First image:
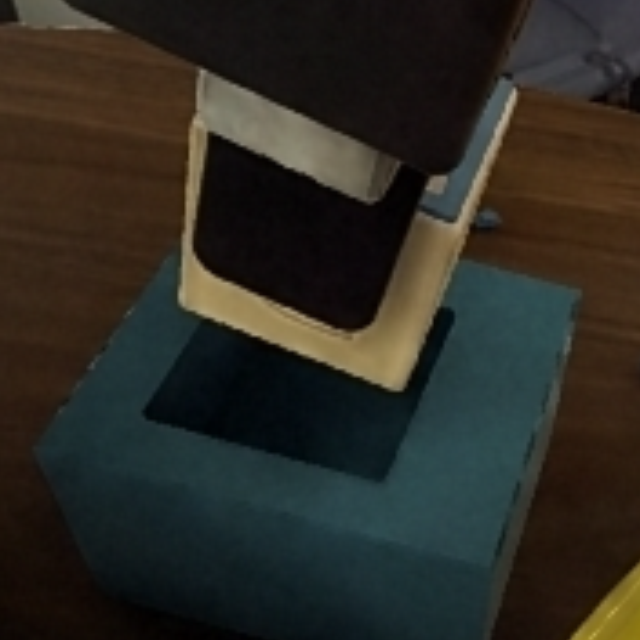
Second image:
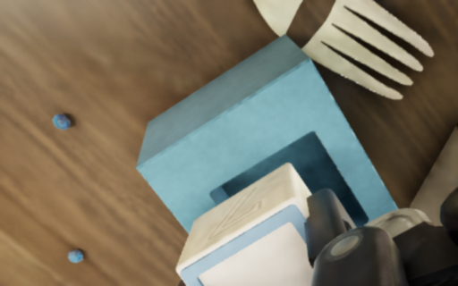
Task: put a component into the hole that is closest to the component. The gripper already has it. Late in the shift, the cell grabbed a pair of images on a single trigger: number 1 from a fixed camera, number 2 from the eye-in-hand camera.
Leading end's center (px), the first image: x=330, y=278
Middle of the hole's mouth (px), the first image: x=309, y=360
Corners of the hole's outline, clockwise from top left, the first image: x=243, y=253, x=457, y=311, x=386, y=484, x=139, y=417
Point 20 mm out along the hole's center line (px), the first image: x=299, y=252
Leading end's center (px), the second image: x=272, y=236
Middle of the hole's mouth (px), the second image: x=290, y=207
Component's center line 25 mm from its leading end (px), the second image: x=273, y=280
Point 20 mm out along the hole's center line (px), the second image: x=305, y=246
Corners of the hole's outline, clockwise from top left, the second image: x=207, y=193, x=313, y=128, x=370, y=220, x=270, y=277
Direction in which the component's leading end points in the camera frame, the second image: [0.07, -0.20, 0.98]
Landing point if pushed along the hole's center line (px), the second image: x=267, y=218
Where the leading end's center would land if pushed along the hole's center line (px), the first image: x=333, y=326

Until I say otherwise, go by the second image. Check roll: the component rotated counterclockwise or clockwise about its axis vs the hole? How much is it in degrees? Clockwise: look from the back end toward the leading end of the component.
Counterclockwise, 1.6 degrees

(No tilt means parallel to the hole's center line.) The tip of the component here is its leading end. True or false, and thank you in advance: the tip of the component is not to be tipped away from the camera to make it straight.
True

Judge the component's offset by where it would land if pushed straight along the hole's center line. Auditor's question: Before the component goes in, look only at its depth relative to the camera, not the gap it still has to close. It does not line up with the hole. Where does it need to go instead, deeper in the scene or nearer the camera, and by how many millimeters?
Nearer the camera, 1.1 mm

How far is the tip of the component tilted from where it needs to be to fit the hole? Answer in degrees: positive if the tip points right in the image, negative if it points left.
+4.4°

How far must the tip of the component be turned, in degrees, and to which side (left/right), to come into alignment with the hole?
4.4 degrees, left

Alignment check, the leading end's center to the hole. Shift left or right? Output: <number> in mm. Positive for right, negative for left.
7.3
